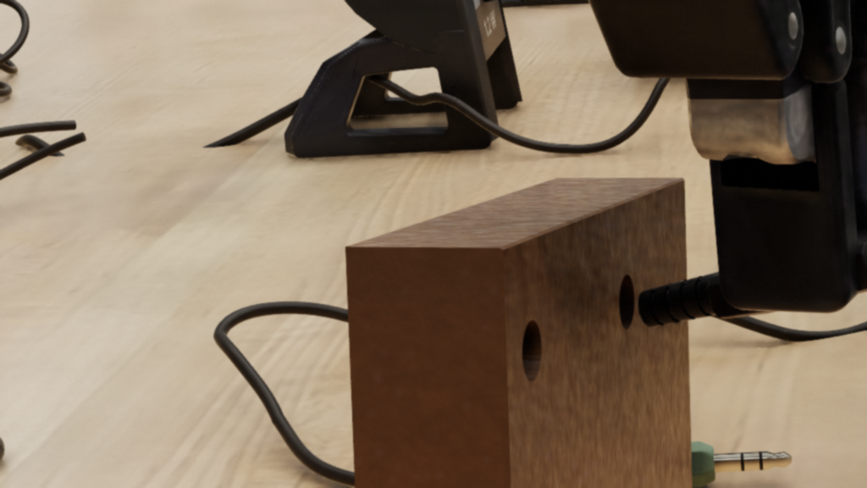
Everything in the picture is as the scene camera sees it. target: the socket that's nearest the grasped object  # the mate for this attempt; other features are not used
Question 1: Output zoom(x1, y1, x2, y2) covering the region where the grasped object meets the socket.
zoom(590, 210, 790, 410)
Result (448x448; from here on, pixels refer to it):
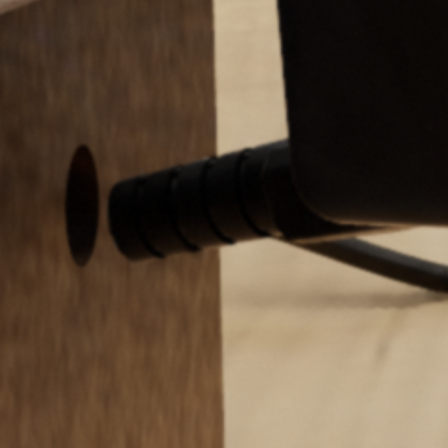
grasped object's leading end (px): [125, 222]
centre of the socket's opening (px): [82, 206]
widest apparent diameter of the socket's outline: 123 px
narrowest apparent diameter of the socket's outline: 34 px
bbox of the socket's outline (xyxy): [65, 144, 99, 267]
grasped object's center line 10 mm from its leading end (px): [240, 196]
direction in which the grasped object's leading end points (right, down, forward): [-0.81, 0.21, 0.55]
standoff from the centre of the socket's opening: 2.7 mm
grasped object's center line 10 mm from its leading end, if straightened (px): [255, 224]
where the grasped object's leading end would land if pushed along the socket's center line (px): [90, 222]
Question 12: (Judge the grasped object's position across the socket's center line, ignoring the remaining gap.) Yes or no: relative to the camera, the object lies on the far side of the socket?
Yes
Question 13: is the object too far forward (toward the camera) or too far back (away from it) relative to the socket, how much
too far back, 2.3 mm
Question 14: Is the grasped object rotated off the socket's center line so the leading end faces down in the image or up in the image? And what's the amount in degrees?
down, 12°
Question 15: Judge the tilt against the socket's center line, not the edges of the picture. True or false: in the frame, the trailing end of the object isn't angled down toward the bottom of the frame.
True
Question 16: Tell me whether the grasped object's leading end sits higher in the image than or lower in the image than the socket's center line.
lower
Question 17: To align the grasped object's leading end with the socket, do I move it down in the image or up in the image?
up
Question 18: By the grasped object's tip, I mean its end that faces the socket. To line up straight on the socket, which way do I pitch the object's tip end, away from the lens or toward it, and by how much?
Toward the lens, 14°
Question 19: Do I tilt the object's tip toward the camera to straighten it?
Yes.
